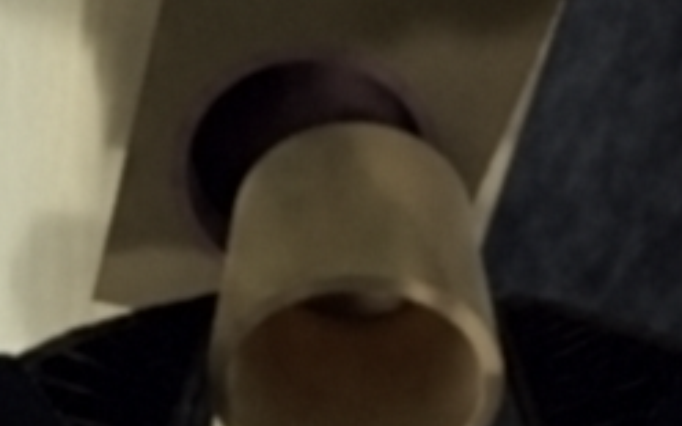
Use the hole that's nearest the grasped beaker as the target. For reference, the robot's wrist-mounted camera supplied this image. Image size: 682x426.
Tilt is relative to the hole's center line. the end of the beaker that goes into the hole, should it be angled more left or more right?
left
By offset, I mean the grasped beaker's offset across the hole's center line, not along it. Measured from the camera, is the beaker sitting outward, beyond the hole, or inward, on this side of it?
Outward
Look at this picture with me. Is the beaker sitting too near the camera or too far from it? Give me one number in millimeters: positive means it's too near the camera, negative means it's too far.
-13 mm
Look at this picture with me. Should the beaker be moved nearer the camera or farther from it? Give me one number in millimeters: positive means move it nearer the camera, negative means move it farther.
+13 mm
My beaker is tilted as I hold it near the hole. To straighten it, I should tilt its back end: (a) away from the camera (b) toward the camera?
b
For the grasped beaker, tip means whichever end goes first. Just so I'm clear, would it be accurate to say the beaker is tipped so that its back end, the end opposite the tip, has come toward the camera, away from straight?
No
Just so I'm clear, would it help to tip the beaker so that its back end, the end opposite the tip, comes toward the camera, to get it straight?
Yes
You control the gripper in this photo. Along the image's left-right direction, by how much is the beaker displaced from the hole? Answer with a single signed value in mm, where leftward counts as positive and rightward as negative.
-9 mm
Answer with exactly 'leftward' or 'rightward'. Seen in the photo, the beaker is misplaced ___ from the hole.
rightward
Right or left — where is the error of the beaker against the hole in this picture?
Right
